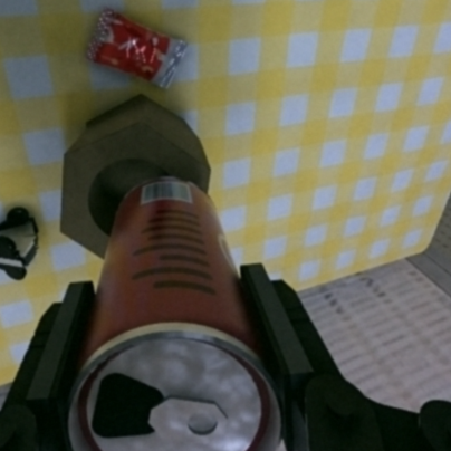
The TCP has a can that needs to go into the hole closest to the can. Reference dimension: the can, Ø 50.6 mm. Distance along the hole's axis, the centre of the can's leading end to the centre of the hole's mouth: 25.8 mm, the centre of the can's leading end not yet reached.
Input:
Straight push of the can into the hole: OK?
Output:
Not yet. Move the can 18.5 mm left and 4.1 mm farther from the camera. Then slide it straight in.
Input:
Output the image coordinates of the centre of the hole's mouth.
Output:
[133, 201]
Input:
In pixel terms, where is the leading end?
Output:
[166, 223]
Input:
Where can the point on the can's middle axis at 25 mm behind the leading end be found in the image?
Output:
[168, 256]
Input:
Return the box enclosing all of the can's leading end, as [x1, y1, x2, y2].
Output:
[116, 175, 217, 268]
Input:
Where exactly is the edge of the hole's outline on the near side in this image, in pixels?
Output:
[137, 158]
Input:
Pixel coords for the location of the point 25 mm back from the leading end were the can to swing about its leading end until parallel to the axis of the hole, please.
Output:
[167, 257]
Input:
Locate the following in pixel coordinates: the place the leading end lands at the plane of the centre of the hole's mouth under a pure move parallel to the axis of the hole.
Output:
[166, 198]
